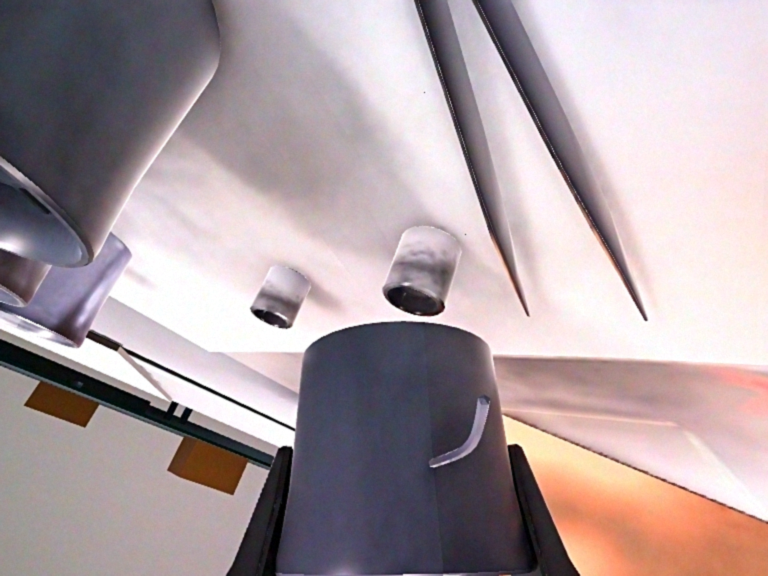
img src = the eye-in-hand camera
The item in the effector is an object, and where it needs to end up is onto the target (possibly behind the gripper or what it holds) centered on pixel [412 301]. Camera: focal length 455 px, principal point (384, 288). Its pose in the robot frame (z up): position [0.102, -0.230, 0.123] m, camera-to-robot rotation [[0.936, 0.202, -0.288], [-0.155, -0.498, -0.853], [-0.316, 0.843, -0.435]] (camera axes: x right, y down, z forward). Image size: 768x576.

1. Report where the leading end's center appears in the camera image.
(397, 361)

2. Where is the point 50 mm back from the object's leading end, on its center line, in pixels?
(403, 571)

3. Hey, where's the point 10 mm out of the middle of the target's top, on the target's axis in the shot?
(401, 334)

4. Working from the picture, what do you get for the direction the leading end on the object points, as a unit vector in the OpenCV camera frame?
[-0.02, -0.87, 0.50]

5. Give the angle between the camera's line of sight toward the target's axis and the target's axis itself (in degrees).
64.6 degrees

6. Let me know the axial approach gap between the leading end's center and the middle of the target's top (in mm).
13.9 mm

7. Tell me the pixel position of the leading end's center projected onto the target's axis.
(396, 347)

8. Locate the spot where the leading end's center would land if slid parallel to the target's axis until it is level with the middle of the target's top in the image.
(411, 318)

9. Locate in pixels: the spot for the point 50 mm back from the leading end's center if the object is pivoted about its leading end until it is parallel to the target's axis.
(331, 558)

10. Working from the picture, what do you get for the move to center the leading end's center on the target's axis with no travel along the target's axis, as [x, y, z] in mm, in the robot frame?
[1.5, 11.2, 0.0]

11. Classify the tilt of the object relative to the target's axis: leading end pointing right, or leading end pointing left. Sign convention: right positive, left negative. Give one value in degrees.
-19.0

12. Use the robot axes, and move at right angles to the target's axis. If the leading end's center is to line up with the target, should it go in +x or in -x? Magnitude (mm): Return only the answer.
+x, 1.5 mm

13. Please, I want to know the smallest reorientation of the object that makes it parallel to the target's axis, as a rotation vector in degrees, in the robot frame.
[0, -19, 0]

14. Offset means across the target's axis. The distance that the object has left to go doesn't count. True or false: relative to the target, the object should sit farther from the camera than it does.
False

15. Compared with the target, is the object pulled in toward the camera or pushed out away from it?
Pushed out

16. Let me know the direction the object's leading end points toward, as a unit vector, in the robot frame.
[-0.33, 0.01, -0.94]

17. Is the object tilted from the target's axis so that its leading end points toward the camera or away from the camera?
away

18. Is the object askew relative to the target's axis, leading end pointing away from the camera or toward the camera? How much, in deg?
away, 4.6 degrees
